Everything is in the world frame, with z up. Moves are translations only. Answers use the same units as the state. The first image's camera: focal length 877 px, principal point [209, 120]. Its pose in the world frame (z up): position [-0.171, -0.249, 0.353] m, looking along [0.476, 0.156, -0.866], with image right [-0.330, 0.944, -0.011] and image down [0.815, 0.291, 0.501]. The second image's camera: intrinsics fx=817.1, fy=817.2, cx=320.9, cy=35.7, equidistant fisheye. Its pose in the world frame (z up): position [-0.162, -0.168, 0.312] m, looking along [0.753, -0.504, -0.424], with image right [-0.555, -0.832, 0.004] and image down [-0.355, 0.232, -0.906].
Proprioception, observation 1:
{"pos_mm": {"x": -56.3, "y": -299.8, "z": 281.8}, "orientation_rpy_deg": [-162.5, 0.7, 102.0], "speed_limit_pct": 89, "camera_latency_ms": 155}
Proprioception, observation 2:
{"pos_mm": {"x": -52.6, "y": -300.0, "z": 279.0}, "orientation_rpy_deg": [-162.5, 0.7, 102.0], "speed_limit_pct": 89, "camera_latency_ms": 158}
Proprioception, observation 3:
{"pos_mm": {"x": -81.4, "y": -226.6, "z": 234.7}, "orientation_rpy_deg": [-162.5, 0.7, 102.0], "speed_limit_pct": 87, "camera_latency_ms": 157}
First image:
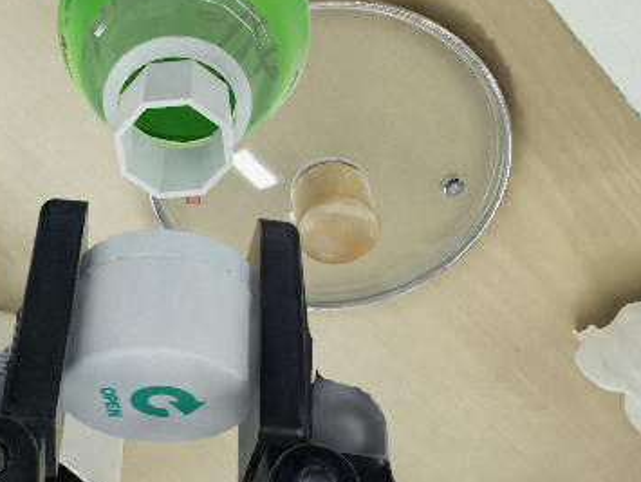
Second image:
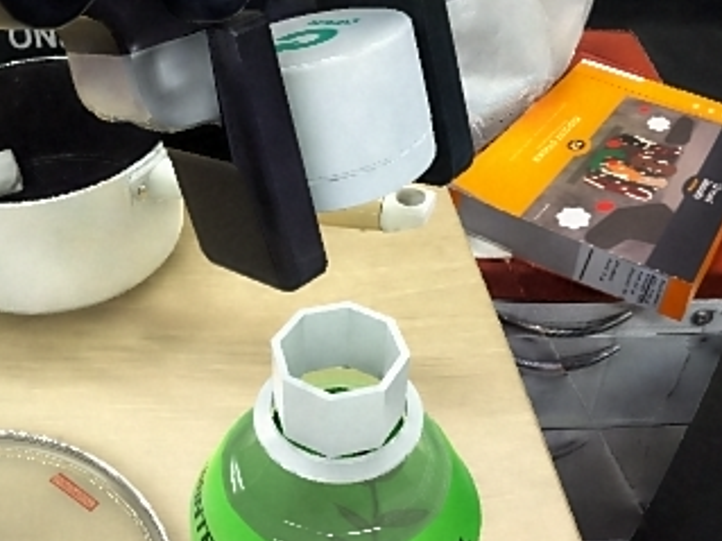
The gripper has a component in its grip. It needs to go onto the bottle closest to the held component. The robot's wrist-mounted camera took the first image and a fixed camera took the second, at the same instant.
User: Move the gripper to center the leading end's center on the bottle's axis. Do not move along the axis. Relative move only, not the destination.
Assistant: {"x": -0.6, "y": -0.7, "z": 0.0}

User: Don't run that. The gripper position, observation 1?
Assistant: {"x": -56.3, "y": -299.8, "z": 281.8}

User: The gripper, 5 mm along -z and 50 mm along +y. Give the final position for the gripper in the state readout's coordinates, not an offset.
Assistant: {"x": -81.4, "y": -176.6, "z": 229.7}
